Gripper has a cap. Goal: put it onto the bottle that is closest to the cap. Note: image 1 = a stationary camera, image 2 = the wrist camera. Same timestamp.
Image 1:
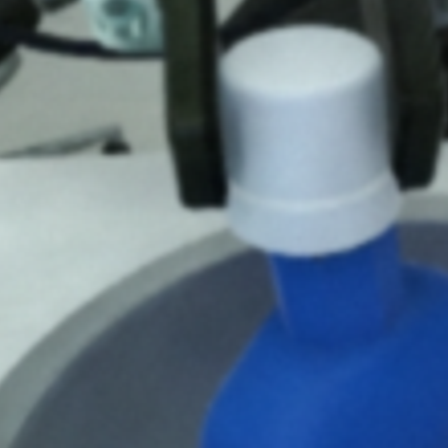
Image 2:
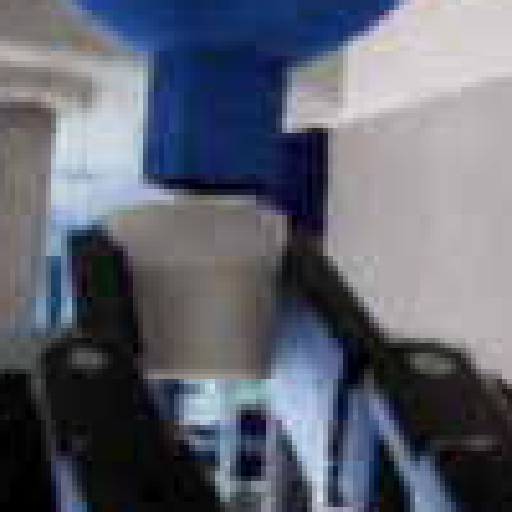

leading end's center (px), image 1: (313, 205)
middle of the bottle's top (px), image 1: (326, 216)
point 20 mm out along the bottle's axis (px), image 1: (306, 95)
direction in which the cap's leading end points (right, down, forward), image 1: [0.04, 0.79, 0.61]
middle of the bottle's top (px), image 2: (209, 186)
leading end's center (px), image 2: (193, 214)
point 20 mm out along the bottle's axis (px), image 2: (199, 329)
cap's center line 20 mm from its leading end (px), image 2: (194, 356)
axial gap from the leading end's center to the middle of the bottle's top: 3.8 mm
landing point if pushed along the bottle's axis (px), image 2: (194, 187)
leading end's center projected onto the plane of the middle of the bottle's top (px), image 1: (316, 227)
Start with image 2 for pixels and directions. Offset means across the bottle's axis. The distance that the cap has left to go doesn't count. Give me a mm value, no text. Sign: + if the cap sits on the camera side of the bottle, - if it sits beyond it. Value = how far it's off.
-1.9
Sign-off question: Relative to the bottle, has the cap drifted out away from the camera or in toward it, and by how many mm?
Out away from the camera, 1.9 mm
